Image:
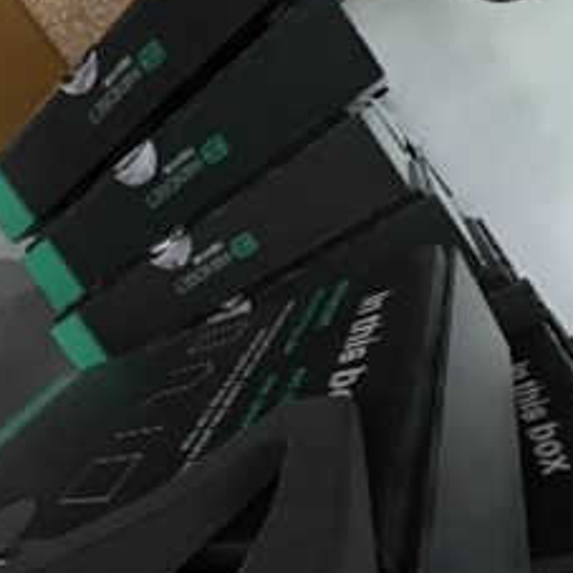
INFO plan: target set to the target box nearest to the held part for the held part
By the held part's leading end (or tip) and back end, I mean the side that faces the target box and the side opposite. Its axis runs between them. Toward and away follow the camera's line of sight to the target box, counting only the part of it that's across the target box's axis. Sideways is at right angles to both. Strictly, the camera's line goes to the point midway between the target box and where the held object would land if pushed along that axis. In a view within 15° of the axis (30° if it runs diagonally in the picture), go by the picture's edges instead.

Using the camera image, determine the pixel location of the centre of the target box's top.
[251, 340]

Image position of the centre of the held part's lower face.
[220, 364]

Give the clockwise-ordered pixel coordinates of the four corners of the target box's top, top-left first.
[96, 383], [434, 189], [491, 273], [134, 436]

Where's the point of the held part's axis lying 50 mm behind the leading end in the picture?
[158, 449]

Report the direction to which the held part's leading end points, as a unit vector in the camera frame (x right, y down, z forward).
[0.47, -0.41, 0.78]

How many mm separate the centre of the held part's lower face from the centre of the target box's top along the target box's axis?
33 mm

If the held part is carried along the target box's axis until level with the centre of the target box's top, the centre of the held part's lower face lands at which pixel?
[242, 330]

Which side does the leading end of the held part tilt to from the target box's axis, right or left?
Right

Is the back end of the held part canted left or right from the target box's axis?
Left

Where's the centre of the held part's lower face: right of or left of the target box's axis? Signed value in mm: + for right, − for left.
-6

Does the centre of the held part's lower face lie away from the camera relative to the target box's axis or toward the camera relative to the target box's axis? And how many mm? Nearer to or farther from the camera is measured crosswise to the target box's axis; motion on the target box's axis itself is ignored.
Toward, 2 mm

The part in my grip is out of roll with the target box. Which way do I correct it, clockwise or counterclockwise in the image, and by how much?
Counterclockwise, by 6°.

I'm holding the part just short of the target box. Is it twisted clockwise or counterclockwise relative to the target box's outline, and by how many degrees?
Clockwise, 6 degrees.

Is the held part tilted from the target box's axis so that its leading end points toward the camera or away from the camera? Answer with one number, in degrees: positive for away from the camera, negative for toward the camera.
-9

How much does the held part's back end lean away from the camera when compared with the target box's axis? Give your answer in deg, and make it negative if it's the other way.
9
